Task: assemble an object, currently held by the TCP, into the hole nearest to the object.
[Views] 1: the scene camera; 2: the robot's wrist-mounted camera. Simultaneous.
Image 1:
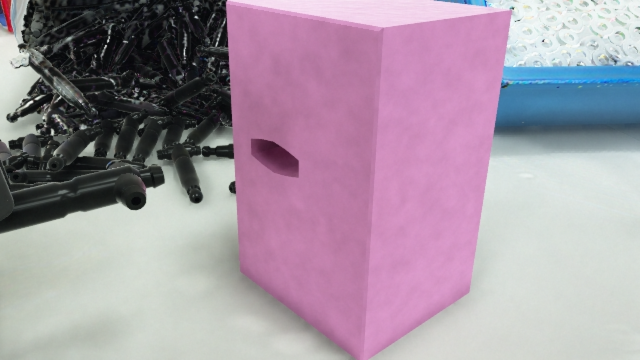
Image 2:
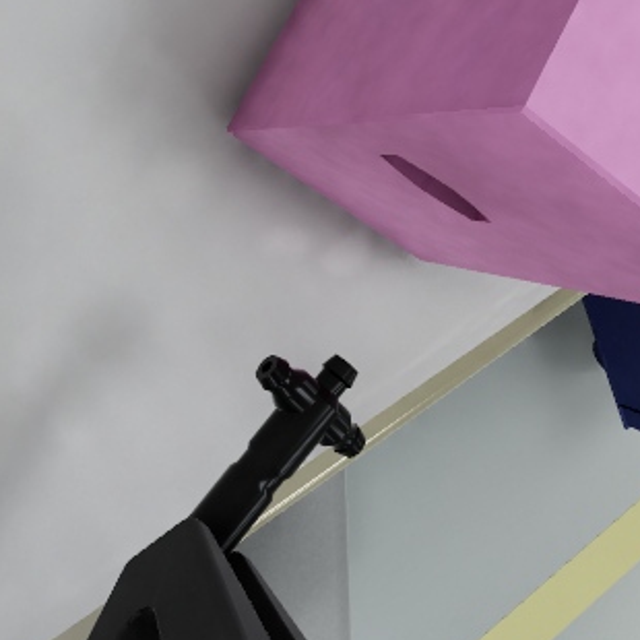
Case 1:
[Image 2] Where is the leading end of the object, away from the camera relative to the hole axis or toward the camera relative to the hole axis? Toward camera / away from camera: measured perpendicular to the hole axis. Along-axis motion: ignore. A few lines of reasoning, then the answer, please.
Image 2: leading end at [346, 363], hole at [436, 189]
Image 1: leading end at [161, 174], hole at [273, 157]
Let g be the gap along the axis, d the offset away from image 2's camera, and s the offset to the right in image 2
s ≈ 0.1 mm
In image 2 it looks 30.5 mm out along the axis: 0.96 g + 0.27 d = 30.5
In image 1 it looks -3.7 mm across the axis (down is positive): 0.99 d - 0.12 s = -3.7
Solving: g = 32.8 mm, d = -3.7 mm
Final answer: toward
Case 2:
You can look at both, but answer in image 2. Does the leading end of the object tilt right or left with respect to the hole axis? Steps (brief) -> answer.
Leading end at [346, 363]
30 mm back along its center line: [223, 516]
If it were straight, that would be at [256, 538]
The difference has a component of 38.9 px left
At about 6.73 px/mm, that's 38.9 / 6.73 = 5.8 mm
Its rear end leans asin(5.8 / 30) = 11° that way, so its leading end points right
Final answer: right
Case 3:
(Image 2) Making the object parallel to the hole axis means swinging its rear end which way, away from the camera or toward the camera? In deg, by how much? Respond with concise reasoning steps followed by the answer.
If it were straight, the object would be seen about 87° from end-on
It's seen about 84° from end-on
Its rear end leans 87 - 84 = 3° toward the camera, so its leading end points away from the camera
Final answer: away, 3 deg
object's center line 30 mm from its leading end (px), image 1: [27, 207]
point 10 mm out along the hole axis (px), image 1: [244, 166]
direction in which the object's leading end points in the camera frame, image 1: [0.86, -0.25, 0.44]
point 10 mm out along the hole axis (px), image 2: [409, 241]
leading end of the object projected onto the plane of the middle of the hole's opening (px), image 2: [439, 183]
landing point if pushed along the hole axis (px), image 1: [269, 144]
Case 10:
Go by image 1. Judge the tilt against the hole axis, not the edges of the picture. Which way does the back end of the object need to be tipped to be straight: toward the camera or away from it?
The back end needs to be tipped toward the camera.
